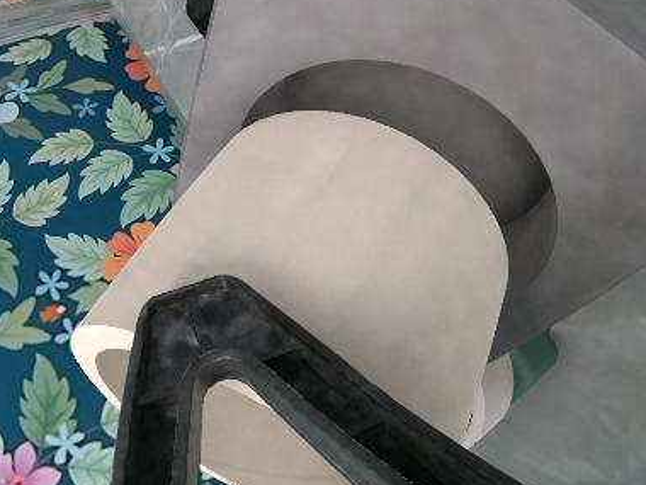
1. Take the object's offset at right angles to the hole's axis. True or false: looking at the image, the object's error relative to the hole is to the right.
False
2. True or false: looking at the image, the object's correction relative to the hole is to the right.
True
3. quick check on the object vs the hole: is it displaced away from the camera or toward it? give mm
away from the camera, 9.8 mm
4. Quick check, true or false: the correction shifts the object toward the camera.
True
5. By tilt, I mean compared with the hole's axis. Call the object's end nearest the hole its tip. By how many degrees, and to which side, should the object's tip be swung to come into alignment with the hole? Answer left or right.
2 degrees, left
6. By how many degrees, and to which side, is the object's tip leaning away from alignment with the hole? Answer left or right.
2 degrees, right
